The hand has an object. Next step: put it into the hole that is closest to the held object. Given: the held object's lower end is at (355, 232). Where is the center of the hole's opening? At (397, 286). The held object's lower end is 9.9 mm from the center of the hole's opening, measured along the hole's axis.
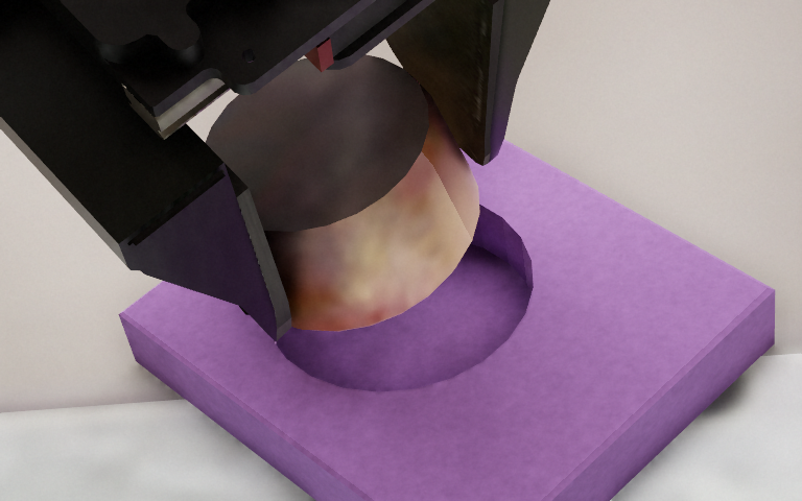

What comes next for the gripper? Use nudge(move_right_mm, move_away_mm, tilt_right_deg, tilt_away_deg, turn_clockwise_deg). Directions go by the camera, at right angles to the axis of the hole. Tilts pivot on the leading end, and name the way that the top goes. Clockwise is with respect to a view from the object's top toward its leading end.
nudge(6.4, -8.5, 8, 3, 0)
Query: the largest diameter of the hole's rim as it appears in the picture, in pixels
274 px
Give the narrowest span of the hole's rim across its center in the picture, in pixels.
197 px
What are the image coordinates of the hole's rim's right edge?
(530, 258)
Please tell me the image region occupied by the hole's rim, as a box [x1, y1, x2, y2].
[262, 190, 533, 392]
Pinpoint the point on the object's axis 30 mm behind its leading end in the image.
(313, 138)
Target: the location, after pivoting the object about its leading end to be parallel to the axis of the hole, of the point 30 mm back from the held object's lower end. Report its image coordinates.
(332, 128)
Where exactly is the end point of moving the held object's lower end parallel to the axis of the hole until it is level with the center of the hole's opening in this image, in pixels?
(362, 264)
